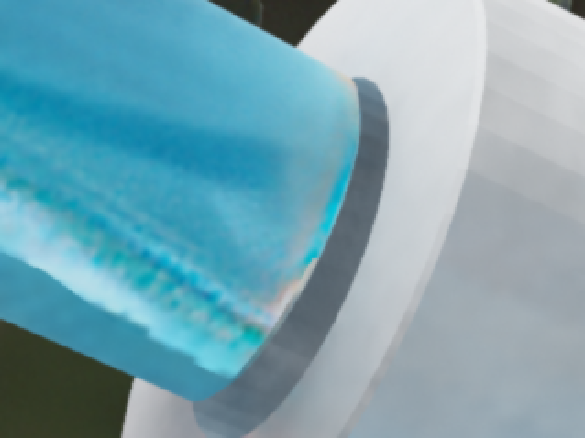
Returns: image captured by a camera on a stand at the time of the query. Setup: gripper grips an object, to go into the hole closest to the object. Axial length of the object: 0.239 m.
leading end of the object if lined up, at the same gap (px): [276, 249]
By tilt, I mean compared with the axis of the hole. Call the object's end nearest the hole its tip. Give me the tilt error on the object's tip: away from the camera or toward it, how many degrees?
Toward the camera, 3°
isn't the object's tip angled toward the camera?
yes
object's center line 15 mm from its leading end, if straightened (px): [148, 179]
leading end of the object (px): [278, 237]
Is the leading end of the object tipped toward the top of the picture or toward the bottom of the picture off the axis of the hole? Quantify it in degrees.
down, 1°
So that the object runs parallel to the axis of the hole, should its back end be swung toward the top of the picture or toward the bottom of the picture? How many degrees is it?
down, 1°
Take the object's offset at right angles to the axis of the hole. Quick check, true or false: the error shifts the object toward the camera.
False
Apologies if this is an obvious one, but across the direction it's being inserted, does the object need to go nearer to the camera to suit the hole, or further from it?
nearer
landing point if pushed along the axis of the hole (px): [288, 241]
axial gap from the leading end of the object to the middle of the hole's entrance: 1 mm
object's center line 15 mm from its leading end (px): [147, 175]
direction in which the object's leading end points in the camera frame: [0.80, 0.47, 0.37]
